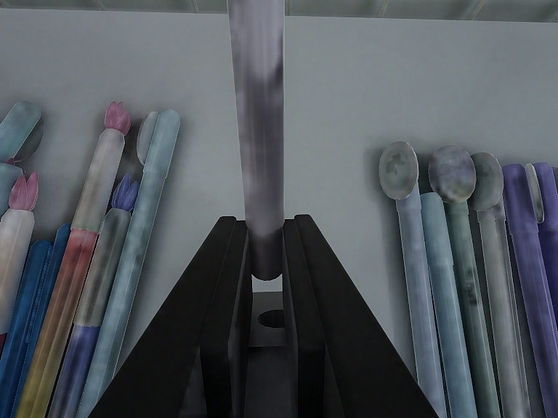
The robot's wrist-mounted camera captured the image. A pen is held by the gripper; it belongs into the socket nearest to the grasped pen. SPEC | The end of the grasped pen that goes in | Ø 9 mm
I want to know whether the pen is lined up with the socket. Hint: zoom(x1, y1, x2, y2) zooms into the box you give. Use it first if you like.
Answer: zoom(120, 130, 360, 370)
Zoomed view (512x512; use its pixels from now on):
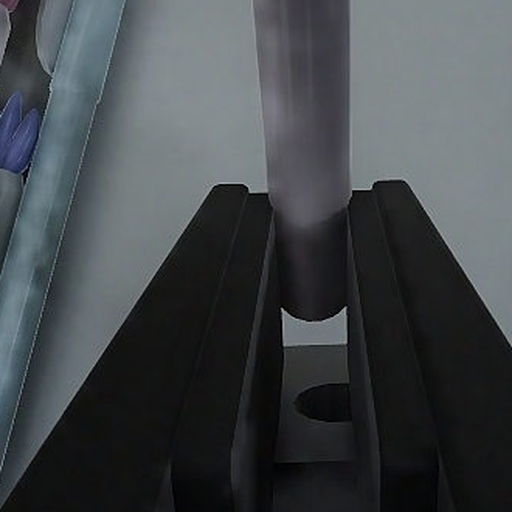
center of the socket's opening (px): (338, 401)
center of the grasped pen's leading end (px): (314, 301)
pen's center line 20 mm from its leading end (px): (308, 152)
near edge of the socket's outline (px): (340, 422)
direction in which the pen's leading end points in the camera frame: [0.01, 0.88, 0.48]
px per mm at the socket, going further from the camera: 3.8
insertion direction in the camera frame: [0.03, 1.00, 0.07]
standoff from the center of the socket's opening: 10.3 mm
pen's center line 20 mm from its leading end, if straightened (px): (309, 133)
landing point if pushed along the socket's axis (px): (316, 385)
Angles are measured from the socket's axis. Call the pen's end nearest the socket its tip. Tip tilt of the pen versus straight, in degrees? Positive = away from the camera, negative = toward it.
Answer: +25°
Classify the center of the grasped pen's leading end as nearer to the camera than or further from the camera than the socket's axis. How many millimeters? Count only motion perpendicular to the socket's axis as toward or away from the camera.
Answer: further, 4.7 mm
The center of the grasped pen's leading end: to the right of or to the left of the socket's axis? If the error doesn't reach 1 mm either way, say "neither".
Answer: left
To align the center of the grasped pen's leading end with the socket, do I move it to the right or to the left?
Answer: right
